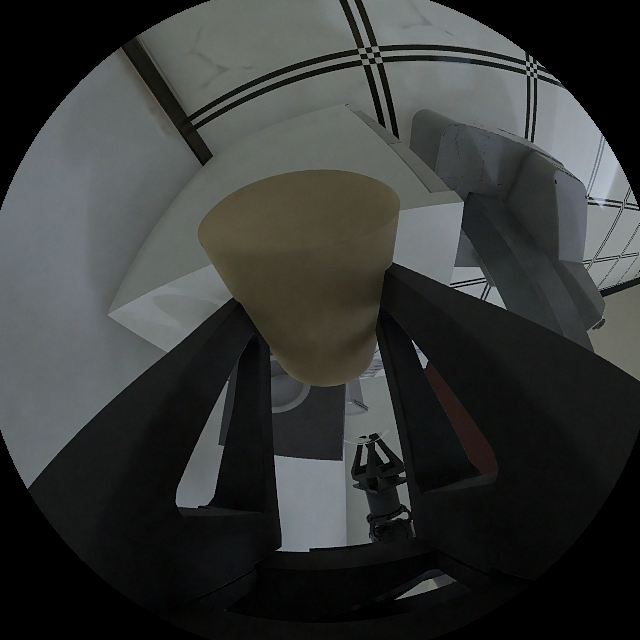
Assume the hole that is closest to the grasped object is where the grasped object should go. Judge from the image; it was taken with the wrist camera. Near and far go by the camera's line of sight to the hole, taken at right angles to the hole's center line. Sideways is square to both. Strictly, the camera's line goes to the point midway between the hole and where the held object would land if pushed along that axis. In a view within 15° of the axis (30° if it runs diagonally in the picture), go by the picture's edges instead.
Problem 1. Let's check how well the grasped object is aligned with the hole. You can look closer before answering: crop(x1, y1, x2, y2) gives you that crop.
crop(200, 200, 510, 510)
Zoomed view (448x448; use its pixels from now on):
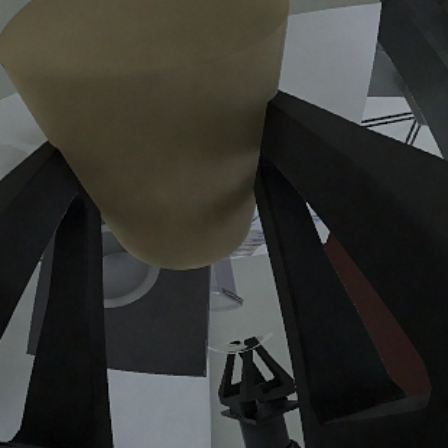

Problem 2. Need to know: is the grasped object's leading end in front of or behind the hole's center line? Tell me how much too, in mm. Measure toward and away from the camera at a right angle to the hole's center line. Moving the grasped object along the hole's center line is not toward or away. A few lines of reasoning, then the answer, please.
Leading end at (182, 217), hole at (105, 264)
Gap along the axis ≈ 63.2 mm
Pushed straight in, it lands at (190, 269)
Its miss has a component of 48.8 px toward the viewer
Scale that way ≈ 1.95 px/mm
Offset = 48.8 / 1.95 = 25.0 mm
So: 25.0 mm in front

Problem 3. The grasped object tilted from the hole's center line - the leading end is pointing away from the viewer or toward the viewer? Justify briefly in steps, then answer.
If it were straight, the grasped object would be seen about 24° from end-on
It's seen about 25° from end-on
Its tail end leans 25 - 24 = 1° away from the viewer, so its leading end points toward the viewer
So: toward

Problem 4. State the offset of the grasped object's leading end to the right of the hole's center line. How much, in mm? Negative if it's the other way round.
34.2
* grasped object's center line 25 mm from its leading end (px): (173, 174)
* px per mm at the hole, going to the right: 2.0
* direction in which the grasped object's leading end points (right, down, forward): [0.11, 0.53, 0.84]
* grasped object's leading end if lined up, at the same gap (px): (55, 212)
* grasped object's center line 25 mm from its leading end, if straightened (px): (175, 176)
